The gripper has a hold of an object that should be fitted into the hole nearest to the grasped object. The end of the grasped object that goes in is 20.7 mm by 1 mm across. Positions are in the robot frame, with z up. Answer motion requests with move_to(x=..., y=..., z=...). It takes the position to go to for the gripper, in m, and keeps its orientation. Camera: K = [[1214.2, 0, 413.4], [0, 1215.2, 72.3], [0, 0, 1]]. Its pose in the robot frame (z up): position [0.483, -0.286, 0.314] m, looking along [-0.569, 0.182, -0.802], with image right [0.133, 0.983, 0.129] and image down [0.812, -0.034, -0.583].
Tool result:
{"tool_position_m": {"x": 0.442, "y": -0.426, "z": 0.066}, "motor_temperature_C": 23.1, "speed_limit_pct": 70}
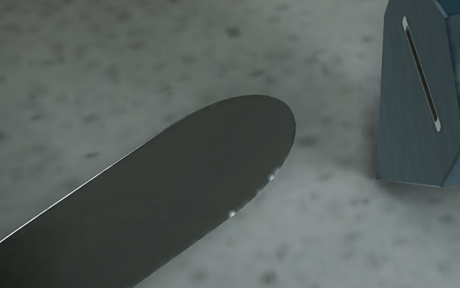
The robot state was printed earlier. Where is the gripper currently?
{"x": 0.442, "y": -0.426, "z": 0.066}
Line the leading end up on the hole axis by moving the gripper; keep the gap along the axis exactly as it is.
move_to(x=0.439, y=-0.427, z=0.065)
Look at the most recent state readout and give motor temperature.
23.1 C
